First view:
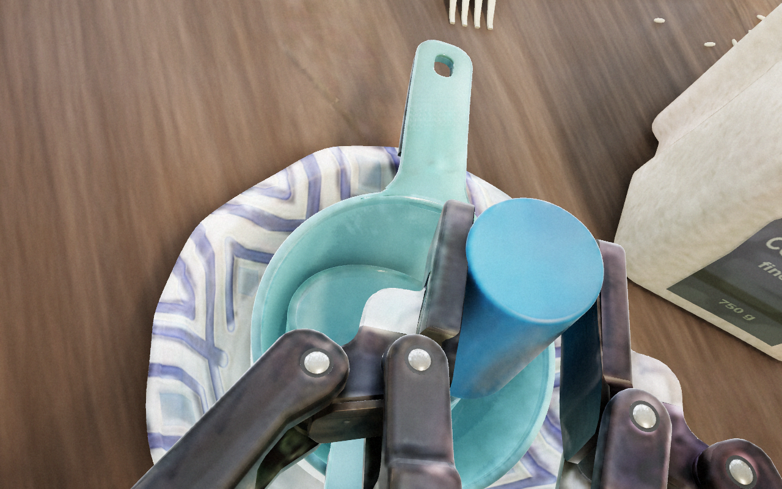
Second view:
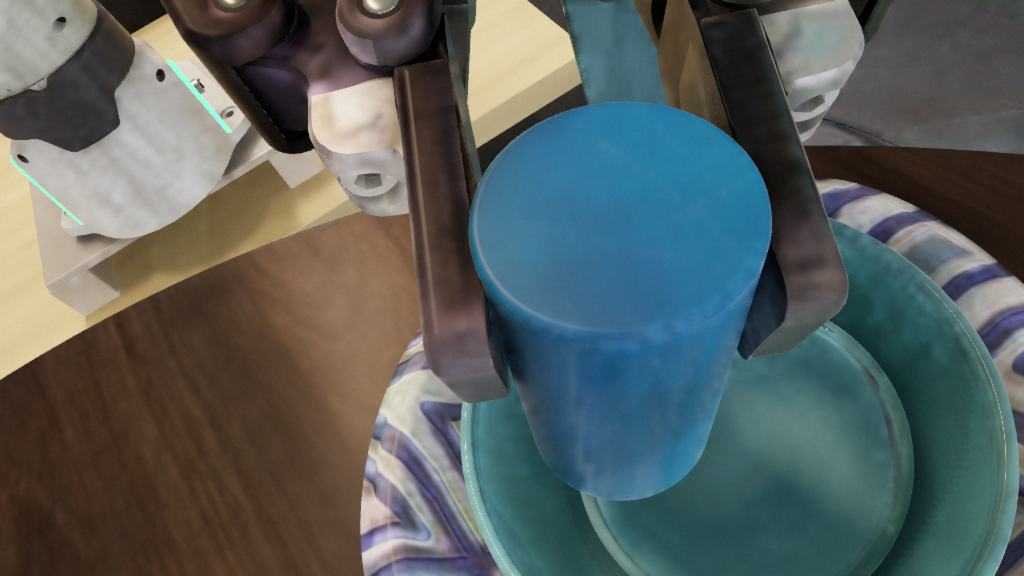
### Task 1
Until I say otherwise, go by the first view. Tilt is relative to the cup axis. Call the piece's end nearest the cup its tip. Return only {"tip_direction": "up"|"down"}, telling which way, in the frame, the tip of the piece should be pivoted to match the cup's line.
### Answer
{"tip_direction": "up"}
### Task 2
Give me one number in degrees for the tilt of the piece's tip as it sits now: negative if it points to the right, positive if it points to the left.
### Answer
-5°
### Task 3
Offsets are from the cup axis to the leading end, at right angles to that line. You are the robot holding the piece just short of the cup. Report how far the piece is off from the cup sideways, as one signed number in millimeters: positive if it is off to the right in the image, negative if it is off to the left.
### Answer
+14.7 mm
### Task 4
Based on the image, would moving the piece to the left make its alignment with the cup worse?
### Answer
No
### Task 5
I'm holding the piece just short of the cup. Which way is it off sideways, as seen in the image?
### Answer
Right.
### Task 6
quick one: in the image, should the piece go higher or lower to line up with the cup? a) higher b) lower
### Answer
a
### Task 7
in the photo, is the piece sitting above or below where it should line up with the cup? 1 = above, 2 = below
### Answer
2
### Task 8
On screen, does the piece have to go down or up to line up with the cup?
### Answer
Up
